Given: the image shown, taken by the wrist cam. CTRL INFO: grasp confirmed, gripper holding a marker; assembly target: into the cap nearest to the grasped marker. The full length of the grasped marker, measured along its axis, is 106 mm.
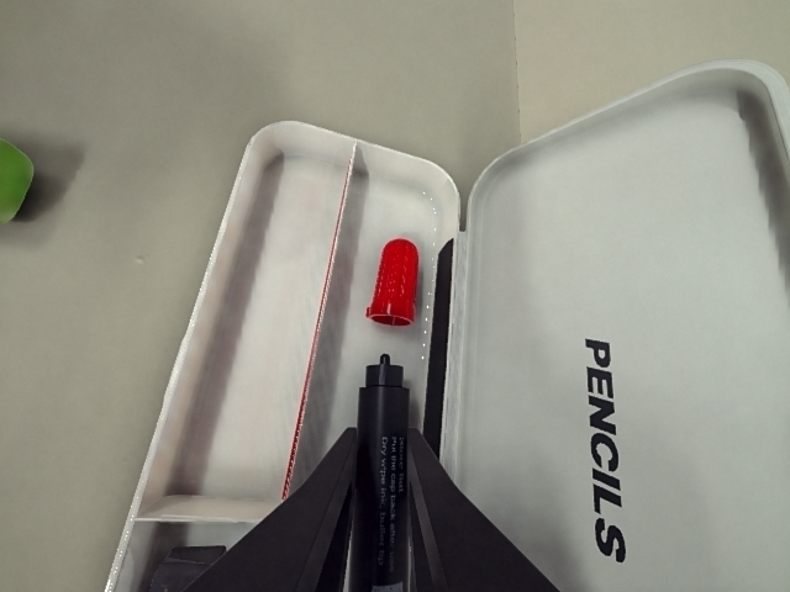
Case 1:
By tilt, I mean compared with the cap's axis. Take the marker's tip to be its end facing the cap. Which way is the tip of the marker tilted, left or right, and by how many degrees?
Left, 6.4 degrees
